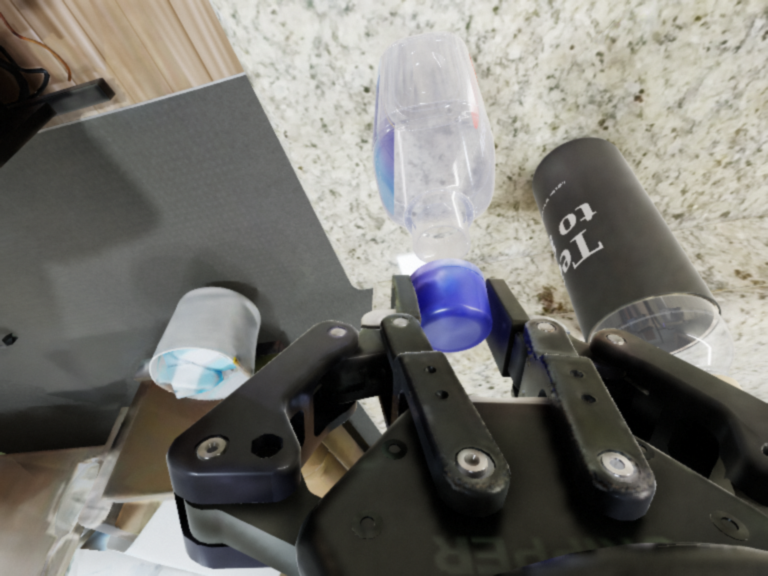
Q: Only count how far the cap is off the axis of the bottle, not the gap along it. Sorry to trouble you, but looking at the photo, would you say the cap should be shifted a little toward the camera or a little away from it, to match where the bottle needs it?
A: away
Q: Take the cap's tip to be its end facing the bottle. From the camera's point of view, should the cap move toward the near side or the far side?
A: Toward the far side.
